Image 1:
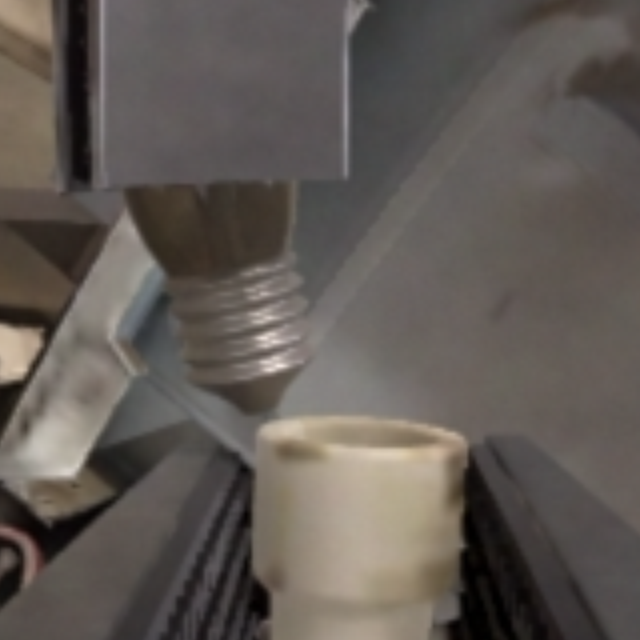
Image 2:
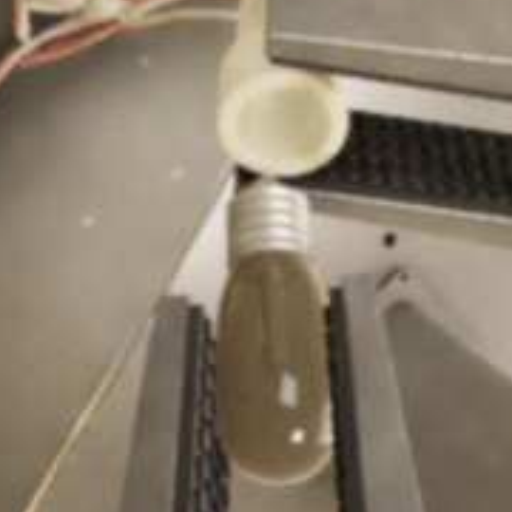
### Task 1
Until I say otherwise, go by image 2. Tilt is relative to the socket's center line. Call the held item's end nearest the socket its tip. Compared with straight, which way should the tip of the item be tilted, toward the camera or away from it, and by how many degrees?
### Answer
Away from the camera, 15°

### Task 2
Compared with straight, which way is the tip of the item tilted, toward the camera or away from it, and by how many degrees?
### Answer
Toward the camera, 15°

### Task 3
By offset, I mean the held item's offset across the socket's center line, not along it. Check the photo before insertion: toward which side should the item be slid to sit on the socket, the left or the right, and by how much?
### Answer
The right, 3 mm

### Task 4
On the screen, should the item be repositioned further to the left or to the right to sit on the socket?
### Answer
It should be repositioned further to the right.

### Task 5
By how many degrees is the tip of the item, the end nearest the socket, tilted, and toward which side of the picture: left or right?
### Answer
3° to the left

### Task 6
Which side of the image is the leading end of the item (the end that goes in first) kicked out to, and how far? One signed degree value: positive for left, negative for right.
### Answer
3°

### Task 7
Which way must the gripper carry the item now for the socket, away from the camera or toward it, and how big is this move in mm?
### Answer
Toward the camera, 10 mm.

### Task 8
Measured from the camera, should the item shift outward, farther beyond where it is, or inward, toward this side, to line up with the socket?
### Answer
Inward

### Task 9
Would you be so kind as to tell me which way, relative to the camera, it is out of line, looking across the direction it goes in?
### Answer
Away from the camera
